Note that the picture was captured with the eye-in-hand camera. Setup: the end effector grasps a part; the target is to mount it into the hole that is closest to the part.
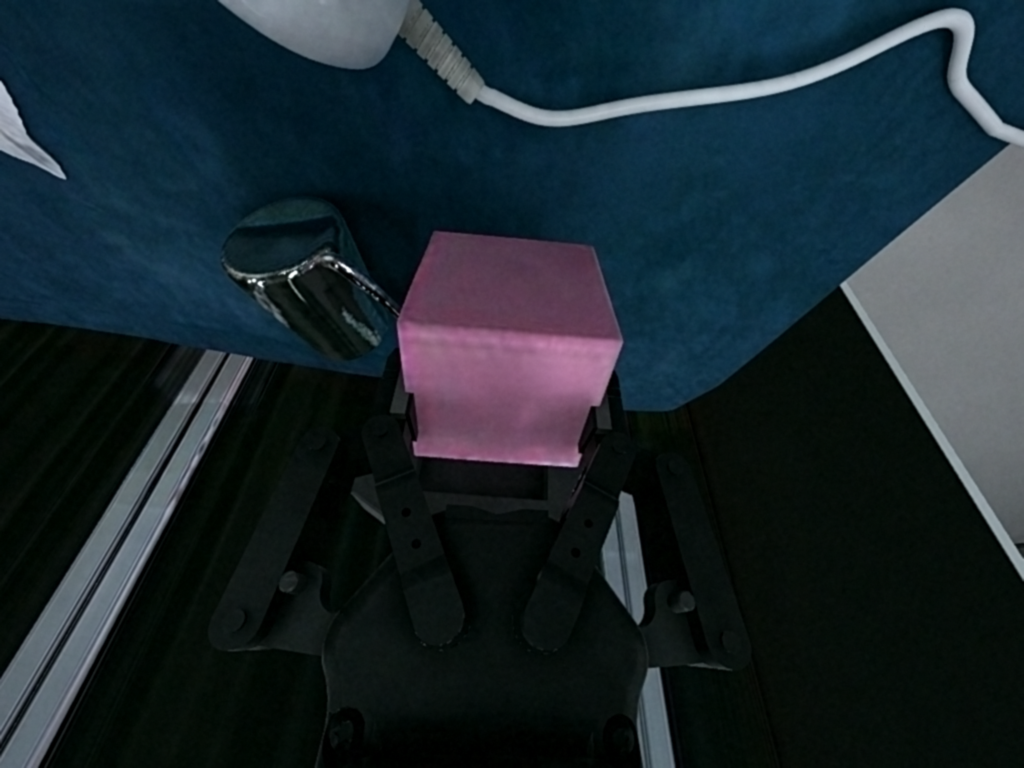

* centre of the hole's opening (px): [486, 435]
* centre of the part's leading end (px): [499, 403]
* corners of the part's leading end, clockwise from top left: [438, 353], [564, 363], [577, 467], [414, 456]
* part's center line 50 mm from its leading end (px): [509, 319]
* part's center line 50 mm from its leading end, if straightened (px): [508, 337]
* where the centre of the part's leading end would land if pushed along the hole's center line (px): [495, 435]
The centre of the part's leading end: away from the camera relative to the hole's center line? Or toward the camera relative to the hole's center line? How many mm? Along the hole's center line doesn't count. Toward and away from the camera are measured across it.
away, 0.5 mm
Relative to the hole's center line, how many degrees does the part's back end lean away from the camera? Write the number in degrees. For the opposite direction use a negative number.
13
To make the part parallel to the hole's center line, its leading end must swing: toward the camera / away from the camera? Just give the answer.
away
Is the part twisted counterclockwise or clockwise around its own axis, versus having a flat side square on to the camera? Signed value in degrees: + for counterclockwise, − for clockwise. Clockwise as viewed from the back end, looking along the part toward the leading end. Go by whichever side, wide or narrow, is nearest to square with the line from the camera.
3
